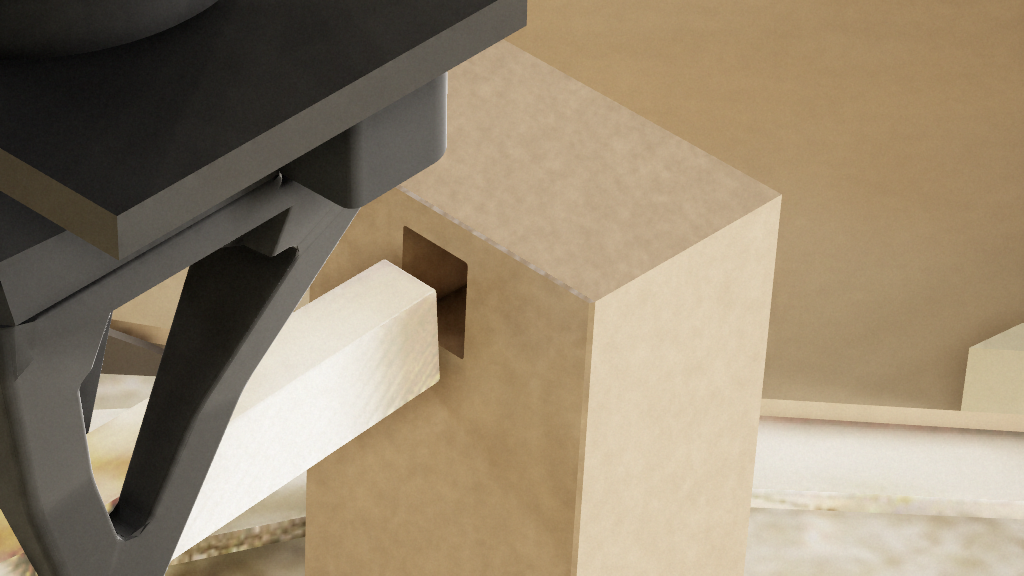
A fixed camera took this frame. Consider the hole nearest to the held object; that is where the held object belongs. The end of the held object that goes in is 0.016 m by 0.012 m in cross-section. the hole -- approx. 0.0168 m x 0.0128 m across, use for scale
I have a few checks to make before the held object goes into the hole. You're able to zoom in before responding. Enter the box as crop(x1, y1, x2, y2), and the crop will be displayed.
crop(200, 210, 550, 560)
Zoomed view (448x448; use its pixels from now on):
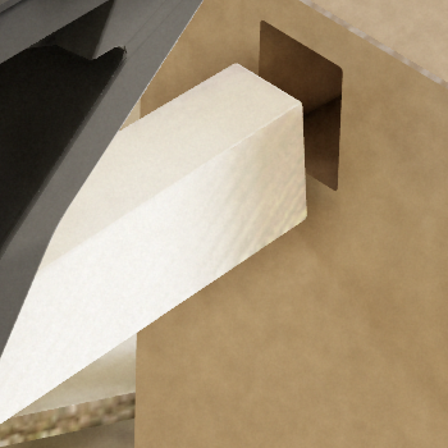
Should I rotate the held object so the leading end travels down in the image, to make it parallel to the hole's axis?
Yes
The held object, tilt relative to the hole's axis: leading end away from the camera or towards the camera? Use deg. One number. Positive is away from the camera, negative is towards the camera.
-1
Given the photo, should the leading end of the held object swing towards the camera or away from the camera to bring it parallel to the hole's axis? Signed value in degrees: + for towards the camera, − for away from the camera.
-1
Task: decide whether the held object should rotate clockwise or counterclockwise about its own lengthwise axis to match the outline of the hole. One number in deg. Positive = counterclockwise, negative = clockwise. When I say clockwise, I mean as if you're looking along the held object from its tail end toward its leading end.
-3
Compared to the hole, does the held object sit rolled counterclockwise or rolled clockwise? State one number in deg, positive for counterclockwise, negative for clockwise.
3
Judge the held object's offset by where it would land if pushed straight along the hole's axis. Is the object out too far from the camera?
Yes
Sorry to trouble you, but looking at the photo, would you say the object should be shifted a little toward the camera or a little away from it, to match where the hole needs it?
toward
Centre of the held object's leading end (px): [274, 138]
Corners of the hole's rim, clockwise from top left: [260, 18], [343, 68], [337, 192], [256, 141]
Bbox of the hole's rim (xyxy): [256, 18, 343, 192]
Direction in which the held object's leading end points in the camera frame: [0.69, -0.43, 0.59]
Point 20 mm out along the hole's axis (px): [167, 178]
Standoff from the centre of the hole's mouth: 1.5 mm
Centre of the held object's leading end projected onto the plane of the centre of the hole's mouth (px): [284, 133]
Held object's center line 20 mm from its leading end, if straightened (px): [142, 212]
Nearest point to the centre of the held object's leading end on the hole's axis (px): [289, 111]
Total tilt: 2 deg
